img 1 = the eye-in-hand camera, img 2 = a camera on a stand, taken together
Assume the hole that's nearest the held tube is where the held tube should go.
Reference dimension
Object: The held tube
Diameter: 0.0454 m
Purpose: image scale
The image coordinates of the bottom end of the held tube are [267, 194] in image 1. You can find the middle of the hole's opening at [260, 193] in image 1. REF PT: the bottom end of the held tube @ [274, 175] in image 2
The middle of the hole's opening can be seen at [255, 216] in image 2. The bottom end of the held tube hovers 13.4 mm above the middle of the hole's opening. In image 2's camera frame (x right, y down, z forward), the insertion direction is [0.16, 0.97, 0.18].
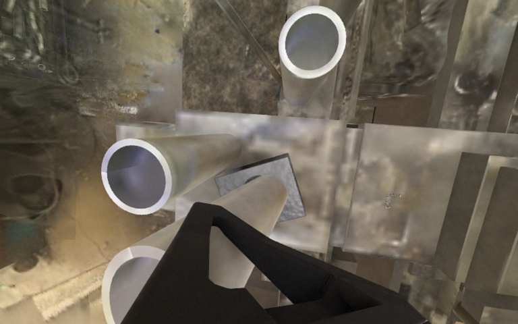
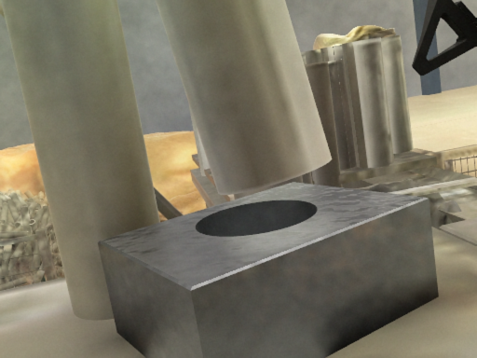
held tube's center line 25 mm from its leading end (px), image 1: [262, 200]
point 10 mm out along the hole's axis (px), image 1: [258, 196]
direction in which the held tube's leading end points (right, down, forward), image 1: [0.27, -0.07, 0.96]
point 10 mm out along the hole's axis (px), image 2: [251, 191]
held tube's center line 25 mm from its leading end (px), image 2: [255, 112]
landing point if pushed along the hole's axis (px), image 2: [279, 208]
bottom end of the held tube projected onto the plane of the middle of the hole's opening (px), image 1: [268, 190]

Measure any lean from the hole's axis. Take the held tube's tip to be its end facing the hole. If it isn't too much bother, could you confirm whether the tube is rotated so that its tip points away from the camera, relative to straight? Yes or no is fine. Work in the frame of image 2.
No

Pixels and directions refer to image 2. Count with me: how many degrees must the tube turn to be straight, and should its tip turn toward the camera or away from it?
3 degrees, away from the camera.

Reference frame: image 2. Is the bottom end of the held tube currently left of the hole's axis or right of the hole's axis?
right

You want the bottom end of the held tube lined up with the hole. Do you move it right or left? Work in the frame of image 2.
left

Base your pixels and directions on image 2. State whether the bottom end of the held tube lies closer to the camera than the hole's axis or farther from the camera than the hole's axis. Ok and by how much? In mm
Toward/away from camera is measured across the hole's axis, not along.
6.8 mm farther

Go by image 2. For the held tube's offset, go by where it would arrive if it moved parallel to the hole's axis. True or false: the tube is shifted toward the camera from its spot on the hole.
False

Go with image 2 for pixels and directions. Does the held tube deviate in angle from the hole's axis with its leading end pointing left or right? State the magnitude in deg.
8° right

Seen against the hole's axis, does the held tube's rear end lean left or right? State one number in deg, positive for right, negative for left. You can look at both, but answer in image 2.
-8
